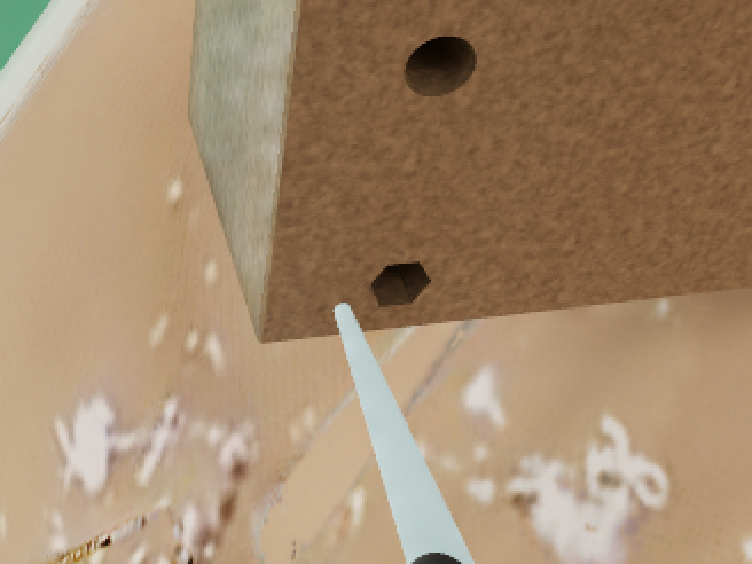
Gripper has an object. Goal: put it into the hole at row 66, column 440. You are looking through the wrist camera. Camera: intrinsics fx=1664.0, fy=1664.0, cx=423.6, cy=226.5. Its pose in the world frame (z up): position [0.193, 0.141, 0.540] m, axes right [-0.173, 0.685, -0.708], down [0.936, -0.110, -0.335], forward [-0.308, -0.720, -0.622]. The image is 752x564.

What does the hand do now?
Shift the object 16.2 mm right and 8.5 mm towards the camera. Then push it straight in.
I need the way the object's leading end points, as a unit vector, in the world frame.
[-0.77, -0.64, -0.01]
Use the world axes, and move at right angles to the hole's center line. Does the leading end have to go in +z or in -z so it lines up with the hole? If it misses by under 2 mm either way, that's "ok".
ok
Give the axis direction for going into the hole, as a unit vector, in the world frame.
[-0.78, -0.62, 0.00]
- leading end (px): [341, 309]
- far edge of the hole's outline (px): [450, 93]
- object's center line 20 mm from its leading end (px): [409, 485]
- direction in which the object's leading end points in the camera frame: [-0.30, -0.65, 0.70]
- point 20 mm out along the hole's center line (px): [514, 215]
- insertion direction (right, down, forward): [-0.29, -0.67, 0.69]
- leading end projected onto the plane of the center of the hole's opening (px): [302, 201]
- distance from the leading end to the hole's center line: 18.4 mm
